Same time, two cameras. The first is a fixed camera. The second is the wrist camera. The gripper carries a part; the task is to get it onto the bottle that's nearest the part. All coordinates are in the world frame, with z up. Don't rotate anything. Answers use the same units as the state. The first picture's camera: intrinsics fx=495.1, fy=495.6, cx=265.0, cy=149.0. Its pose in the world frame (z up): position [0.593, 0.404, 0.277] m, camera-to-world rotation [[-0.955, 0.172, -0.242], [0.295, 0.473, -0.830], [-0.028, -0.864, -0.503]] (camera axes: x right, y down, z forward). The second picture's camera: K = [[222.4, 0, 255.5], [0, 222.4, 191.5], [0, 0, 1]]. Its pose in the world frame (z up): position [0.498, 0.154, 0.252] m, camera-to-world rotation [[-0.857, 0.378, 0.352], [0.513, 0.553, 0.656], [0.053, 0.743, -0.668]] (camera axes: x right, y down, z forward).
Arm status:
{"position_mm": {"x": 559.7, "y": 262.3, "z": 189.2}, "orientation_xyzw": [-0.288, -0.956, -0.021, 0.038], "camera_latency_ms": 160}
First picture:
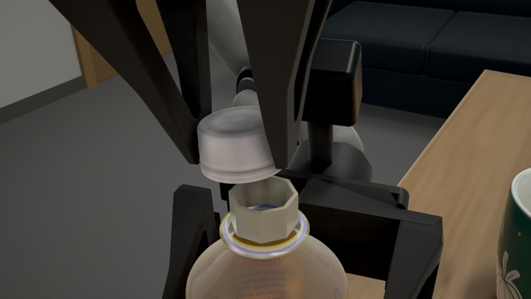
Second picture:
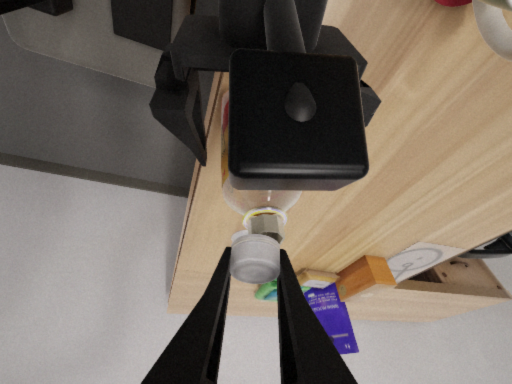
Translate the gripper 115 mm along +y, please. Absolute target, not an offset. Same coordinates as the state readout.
{"x": 559.7, "y": 377.3, "z": 189.2}
